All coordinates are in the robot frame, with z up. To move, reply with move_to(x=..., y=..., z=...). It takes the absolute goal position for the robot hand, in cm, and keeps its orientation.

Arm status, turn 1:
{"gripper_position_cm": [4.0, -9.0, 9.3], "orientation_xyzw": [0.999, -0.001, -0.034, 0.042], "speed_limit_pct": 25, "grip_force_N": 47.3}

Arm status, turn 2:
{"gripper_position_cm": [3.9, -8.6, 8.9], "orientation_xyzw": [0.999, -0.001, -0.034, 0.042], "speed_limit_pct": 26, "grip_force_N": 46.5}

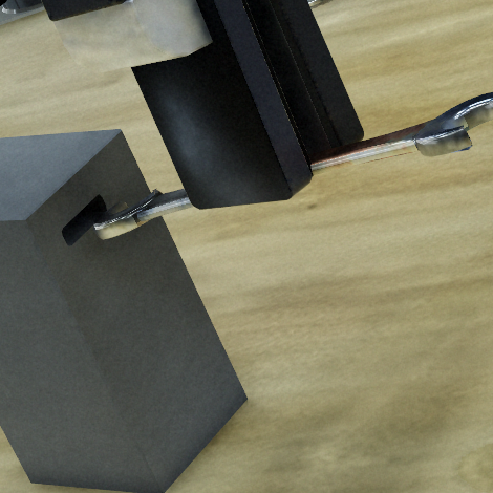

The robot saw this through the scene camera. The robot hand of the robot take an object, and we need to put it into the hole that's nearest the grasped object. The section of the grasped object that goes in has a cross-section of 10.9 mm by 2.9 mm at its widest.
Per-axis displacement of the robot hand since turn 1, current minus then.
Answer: [-0.1, 0.4, -0.4]
